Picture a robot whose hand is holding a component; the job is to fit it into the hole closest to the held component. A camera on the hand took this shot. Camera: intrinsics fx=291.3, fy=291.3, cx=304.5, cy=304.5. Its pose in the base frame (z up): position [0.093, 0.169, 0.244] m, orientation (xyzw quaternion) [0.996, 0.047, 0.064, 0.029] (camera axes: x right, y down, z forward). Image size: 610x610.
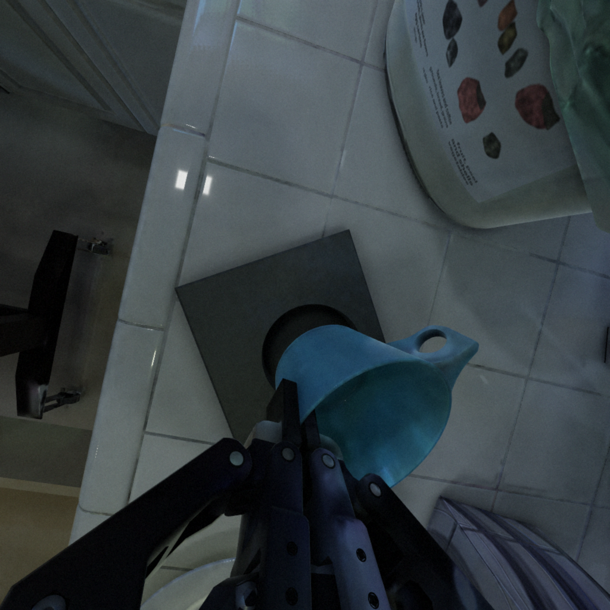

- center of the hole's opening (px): x=313, y=355
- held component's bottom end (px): x=321, y=366
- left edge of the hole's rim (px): x=261, y=356
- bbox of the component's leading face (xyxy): [275, 323, 363, 405]
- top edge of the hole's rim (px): x=313, y=303
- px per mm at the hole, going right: 1.3
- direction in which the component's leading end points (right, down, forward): [-0.36, -0.40, 0.84]
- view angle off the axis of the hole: 16 degrees
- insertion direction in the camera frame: [-0.12, -0.06, 0.99]
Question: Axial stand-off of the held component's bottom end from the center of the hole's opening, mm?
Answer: Unclear from this far: probably 9 to 33 mm. A closer look would help.
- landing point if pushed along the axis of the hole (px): x=316, y=359
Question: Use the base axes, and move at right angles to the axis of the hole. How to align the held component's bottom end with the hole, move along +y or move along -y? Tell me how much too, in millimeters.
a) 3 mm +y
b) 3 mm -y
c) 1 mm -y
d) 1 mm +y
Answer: a
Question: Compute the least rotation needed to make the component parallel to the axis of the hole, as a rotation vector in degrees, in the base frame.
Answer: [-19, -17, 0]
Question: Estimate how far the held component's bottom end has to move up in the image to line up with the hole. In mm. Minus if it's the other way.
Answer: 3
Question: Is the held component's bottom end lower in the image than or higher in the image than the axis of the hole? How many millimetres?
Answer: 3 mm lower
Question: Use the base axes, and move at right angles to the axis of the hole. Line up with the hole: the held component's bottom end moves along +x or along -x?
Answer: -x
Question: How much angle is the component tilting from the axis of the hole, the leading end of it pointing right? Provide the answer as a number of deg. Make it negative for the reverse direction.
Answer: -15
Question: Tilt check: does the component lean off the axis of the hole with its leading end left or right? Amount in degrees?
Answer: 15 degrees left
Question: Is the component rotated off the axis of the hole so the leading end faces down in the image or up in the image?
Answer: up
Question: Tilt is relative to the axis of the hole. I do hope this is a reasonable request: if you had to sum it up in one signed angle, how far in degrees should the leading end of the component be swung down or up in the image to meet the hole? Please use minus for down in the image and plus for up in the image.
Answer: -20°
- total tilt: 25 degrees
